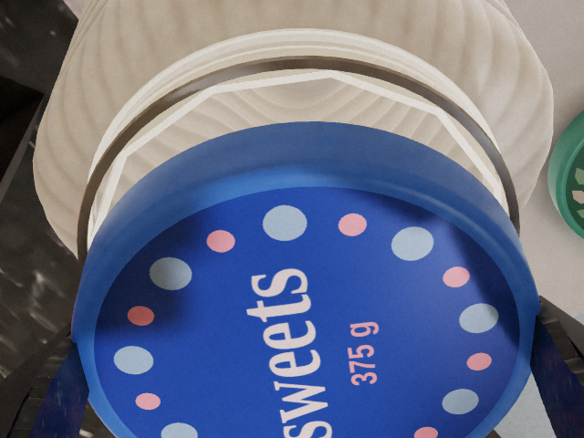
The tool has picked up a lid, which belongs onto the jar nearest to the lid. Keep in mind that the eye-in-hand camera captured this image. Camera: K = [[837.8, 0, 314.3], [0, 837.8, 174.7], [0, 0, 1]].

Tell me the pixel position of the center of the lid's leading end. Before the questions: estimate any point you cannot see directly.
(306, 313)
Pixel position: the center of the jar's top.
(301, 259)
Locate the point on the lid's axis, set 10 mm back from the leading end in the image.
(308, 350)
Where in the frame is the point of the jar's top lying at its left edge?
(79, 276)
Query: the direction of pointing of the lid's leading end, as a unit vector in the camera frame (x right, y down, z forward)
[-0.05, -0.55, 0.83]
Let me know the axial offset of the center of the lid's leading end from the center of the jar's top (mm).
2.7
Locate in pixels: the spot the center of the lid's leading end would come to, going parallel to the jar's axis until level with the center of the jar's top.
(305, 304)
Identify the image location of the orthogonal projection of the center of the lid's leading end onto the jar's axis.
(302, 268)
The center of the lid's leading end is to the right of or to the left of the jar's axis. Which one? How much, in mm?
0.1 mm right
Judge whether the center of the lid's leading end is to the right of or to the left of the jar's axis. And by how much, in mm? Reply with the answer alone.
0.1 mm right
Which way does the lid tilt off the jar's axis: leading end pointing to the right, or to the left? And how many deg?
1 degree right
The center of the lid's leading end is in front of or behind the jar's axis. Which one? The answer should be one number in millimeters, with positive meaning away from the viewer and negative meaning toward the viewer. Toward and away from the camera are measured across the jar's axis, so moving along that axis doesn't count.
11.6
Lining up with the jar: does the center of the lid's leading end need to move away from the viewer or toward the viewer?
Toward
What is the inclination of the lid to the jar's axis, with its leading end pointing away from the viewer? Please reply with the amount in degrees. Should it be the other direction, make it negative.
-1
